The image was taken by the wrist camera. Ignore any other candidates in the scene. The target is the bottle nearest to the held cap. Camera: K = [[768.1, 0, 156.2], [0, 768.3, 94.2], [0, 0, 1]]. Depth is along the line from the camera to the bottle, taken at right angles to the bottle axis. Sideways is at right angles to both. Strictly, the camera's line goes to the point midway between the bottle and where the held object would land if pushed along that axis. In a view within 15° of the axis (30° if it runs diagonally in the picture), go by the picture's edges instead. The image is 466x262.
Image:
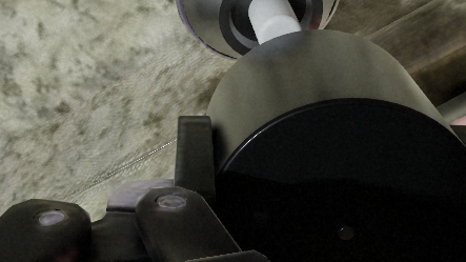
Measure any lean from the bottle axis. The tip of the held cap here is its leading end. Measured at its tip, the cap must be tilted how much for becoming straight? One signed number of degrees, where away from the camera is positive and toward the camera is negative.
-14°

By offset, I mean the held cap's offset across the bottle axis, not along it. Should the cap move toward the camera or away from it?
toward

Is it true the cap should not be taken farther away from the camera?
Yes

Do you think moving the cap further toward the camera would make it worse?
No
